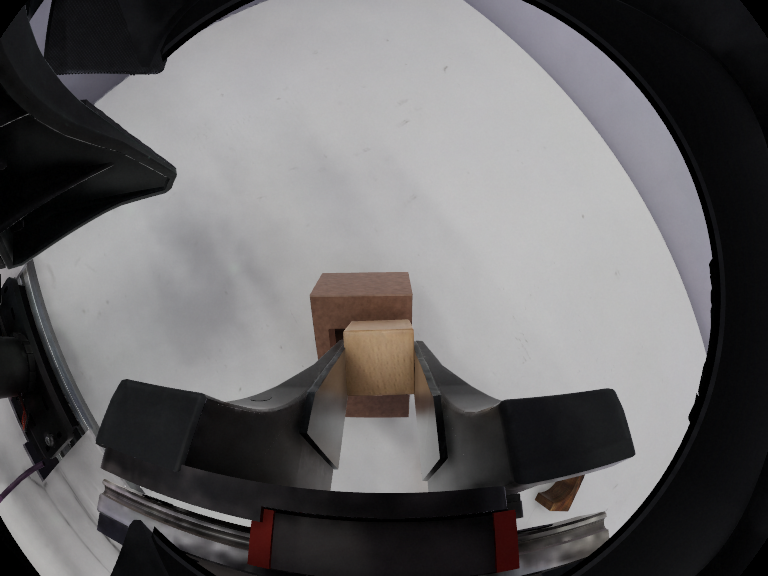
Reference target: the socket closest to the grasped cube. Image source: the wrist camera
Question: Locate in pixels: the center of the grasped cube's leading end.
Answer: [381, 348]
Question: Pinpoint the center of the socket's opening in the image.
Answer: [358, 352]
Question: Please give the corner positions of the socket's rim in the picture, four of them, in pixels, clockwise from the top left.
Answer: [328, 328], [386, 328], [386, 374], [333, 374]
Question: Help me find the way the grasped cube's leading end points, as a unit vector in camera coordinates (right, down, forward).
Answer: [0.02, -0.04, 1.00]
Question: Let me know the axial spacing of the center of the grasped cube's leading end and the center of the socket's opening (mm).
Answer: 11.0
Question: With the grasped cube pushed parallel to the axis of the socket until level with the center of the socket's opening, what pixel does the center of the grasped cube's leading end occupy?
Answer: [381, 337]
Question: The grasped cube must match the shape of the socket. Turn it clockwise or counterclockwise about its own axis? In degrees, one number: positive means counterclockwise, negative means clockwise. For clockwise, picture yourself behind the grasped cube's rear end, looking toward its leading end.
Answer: -1
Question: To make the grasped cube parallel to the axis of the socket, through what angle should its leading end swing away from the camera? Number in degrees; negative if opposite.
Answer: -19
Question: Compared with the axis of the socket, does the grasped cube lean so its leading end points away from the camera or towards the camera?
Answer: away
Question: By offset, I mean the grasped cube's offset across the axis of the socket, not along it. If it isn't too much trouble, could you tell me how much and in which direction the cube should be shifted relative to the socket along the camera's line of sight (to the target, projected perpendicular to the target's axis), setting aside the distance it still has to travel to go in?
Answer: 11.6 mm away from the camera
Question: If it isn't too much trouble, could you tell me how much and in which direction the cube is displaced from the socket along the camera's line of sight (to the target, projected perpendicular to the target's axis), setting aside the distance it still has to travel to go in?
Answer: 11.6 mm toward the camera
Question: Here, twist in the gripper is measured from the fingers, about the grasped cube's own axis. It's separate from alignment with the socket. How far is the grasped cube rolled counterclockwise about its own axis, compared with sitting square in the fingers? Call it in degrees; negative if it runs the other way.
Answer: 1
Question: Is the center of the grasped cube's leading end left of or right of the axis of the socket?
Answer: right
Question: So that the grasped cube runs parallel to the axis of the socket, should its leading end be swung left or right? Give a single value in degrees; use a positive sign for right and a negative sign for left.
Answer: -2
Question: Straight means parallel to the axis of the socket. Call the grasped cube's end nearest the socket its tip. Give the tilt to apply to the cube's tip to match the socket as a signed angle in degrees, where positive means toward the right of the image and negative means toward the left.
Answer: -2°
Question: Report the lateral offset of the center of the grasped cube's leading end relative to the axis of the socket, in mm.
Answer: 16.8
